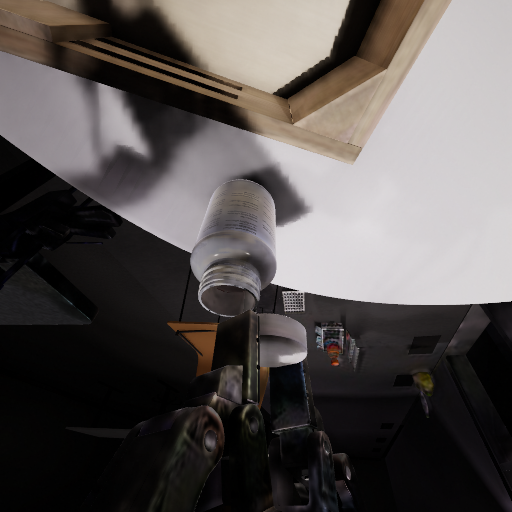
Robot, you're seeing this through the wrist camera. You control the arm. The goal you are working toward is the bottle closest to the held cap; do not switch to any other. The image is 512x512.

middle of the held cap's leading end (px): (267, 332)
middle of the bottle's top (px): (228, 301)
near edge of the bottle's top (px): (227, 283)
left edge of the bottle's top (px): (198, 299)
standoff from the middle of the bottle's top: 16.2 mm
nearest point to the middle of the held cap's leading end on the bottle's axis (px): (224, 327)
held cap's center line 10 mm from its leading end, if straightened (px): (267, 351)
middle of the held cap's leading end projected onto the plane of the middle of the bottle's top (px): (268, 306)
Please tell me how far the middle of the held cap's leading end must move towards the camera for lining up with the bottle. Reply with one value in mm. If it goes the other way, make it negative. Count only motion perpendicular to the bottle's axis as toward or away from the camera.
1.8
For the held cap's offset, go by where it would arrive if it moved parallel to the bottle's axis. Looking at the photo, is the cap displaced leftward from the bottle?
No
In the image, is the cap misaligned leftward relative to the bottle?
No
